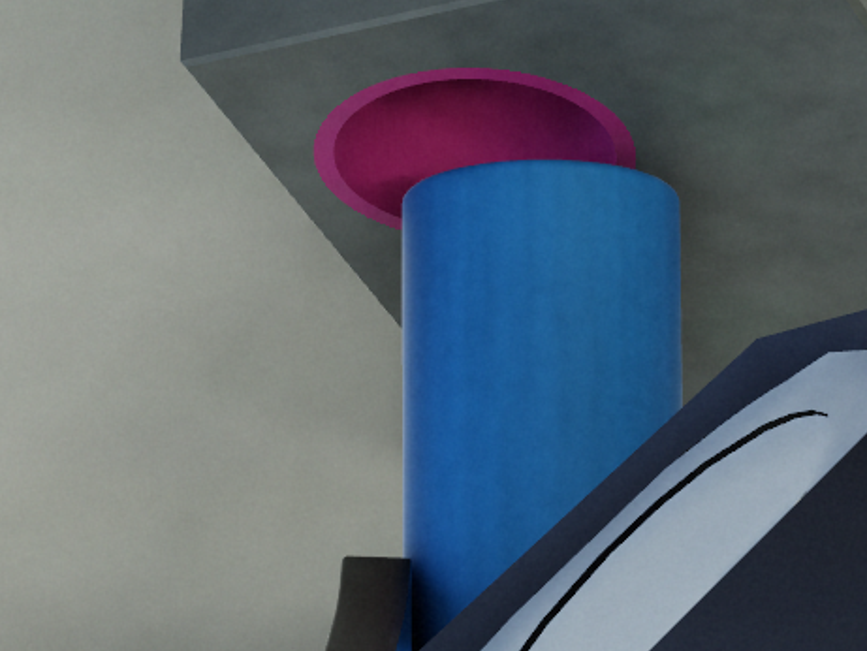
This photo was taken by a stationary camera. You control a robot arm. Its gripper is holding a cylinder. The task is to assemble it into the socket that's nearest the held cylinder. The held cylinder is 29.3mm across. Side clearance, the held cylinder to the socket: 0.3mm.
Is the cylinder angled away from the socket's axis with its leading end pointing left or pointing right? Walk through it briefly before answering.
Leading end at [540, 194]
30 mm back along its center line: [542, 471]
If it were straight, that would be at [535, 440]
The difference has a component of 8.7 px right
At about 9.63 px/mm, that's 8.7 / 9.63 = 0.9 mm
Its back end leans asin(0.9 / 30) = 2° that way, so its leading end points left
Final answer: Left
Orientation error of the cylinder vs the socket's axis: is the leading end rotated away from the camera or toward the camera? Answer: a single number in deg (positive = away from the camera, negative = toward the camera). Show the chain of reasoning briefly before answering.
If it were straight, the cylinder would be seen about 58° from end-on
It's seen about 74° from end-on
Its back end leans 74 - 58 = 16° away from the camera, so its leading end points toward the camera
Final answer: -16
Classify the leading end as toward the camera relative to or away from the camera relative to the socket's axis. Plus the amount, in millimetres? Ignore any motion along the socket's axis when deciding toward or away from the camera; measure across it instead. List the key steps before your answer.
Leading end at [540, 194], socket at [474, 156]
Gap along the axis ≈ 5.7 mm
Pushed straight in, it lands at [541, 149]
Its miss has a component of 8.7 px toward the camera
Scale that way ≈ 5.08 px/mm
Offset = 8.7 / 5.08 = 1.7 mm
Final answer: 1.7 mm toward
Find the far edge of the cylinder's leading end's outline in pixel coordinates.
[538, 231]
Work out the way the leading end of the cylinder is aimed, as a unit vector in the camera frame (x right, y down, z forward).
[-0.01, -0.97, 0.26]
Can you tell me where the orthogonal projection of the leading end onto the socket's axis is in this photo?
[473, 201]
